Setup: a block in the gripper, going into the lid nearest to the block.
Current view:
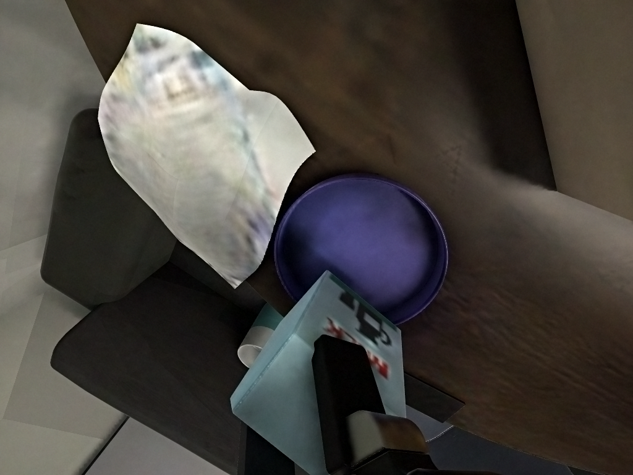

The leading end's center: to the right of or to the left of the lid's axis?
left
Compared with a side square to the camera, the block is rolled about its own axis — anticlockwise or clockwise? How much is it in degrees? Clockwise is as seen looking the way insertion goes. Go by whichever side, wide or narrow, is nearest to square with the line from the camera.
23° clockwise
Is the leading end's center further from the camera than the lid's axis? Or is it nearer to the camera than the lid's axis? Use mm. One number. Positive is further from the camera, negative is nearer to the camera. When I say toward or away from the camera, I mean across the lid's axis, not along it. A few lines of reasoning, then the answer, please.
Leading end at (336, 326), lid at (356, 263)
Gap along the axis ≈ 13.1 mm
Pushed straight in, it lands at (339, 311)
Its miss has a component of 50.3 px further from the camera
Scale that way ≈ 1.47 px/mm
Offset = 50.3 / 1.47 = 34.2 mm
Answer: +34.2
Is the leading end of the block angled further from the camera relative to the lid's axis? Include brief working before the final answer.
If it were straight, the block would be seen about 41° from end-on
It's seen about 38° from end-on
Its back end leans 41 - 38 = 3° nearer to the camera, so its leading end points further from the camera
Answer: yes
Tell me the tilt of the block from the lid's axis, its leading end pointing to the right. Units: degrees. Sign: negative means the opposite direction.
+6
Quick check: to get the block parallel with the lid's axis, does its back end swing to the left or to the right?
right
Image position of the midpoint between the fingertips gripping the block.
(299, 375)
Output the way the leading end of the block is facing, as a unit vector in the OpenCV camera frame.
[0.27, -0.31, 0.91]
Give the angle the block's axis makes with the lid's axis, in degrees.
7
